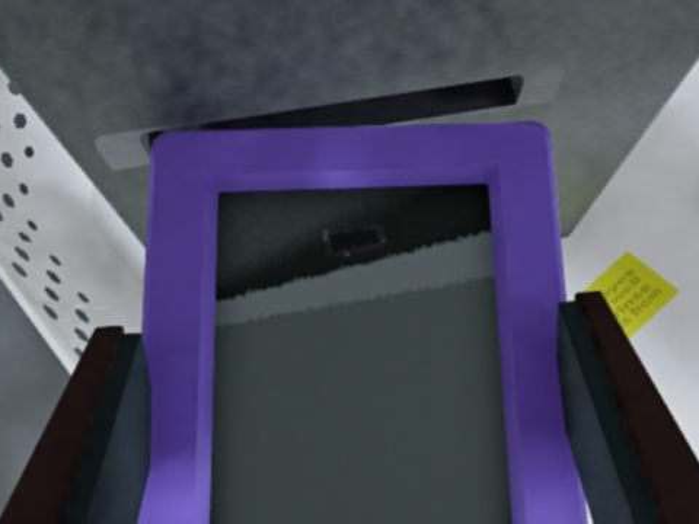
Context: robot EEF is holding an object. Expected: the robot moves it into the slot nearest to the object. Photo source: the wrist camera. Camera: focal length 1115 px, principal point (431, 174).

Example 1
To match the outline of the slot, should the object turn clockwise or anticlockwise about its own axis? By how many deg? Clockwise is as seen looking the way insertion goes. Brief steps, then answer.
Across its leading end, its midline runs from (157, 142) to (545, 131)
Matched to the slot, that would run from (156, 141) to (545, 132)
So it's rolled about 1° anticlockwise
Final answer: 1 deg clockwise
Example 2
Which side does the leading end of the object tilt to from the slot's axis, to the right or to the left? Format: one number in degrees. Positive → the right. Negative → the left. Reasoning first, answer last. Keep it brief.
Leading end at (353, 136)
50 mm back along its center line: (359, 414)
If it were straight, that would be at (401, 412)
The difference has a component of 41.6 px to the left
At about 6.01 px/mm, that's 41.6 / 6.01 = 6.9 mm
Its back end leans asin(6.9 / 50) = 8° that way, so its leading end points to the right
Final answer: 8
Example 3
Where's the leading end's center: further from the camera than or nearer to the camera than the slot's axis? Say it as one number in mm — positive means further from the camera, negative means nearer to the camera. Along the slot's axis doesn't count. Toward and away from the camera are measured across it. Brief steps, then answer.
Leading end at (353, 136), slot at (336, 118)
Gap along the axis ≈ 7.7 mm
Pushed straight in, it lands at (346, 97)
Its miss has a component of 18.9 px nearer to the camera
Scale that way ≈ 1.86 px/mm
Offset = 18.9 / 1.86 = 10.2 mm
Final answer: -10.2
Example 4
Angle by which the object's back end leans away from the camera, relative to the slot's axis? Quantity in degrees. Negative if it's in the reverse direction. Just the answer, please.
-5
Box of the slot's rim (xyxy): [135, 74, 526, 161]
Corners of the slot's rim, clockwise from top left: (135, 134), (526, 74), (515, 104), (151, 161)
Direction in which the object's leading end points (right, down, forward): [-0.05, -0.93, 0.37]
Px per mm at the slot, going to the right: 5.2
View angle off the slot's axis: 70 deg
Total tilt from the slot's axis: 9 deg
